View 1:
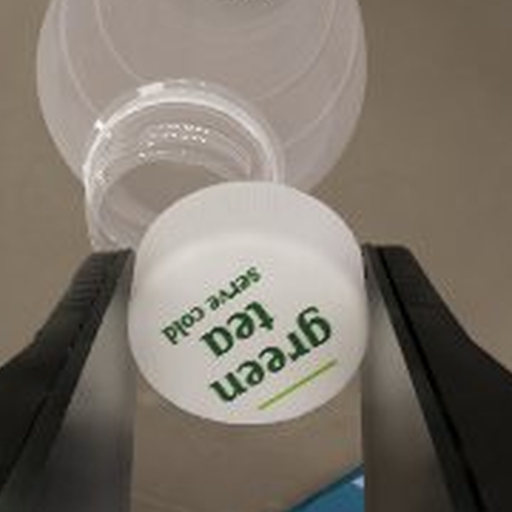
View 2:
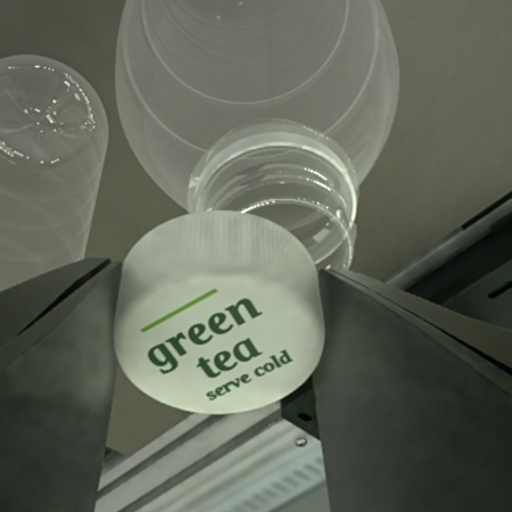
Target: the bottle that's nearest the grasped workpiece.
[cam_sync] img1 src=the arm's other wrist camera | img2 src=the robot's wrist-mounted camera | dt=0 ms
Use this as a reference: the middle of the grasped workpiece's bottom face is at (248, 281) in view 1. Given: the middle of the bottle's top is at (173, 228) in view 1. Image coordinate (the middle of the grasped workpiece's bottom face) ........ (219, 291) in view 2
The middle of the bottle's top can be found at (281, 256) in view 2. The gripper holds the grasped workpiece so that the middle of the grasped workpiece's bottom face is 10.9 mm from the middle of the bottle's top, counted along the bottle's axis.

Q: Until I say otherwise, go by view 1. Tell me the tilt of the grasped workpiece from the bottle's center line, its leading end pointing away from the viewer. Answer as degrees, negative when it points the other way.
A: -1
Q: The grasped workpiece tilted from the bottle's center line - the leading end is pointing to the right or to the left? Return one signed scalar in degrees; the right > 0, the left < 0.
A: -1
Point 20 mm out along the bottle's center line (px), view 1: (159, 312)
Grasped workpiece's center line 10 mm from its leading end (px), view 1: (248, 328)
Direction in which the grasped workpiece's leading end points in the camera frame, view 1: [0.02, -0.55, 0.84]
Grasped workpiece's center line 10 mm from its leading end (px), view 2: (219, 337)
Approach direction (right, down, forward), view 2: [-0.06, -0.64, 0.77]
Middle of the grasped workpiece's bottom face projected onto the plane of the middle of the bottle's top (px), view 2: (217, 246)
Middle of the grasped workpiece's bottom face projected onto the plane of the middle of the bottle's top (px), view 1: (250, 238)
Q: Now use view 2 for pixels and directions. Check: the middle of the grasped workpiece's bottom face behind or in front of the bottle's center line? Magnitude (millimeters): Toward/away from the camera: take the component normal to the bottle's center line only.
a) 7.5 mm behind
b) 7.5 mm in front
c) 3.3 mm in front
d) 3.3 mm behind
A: c
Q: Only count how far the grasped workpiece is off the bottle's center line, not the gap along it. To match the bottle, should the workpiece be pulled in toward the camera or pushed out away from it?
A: Pushed out
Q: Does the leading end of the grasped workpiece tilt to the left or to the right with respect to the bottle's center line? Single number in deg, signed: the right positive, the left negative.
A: 1
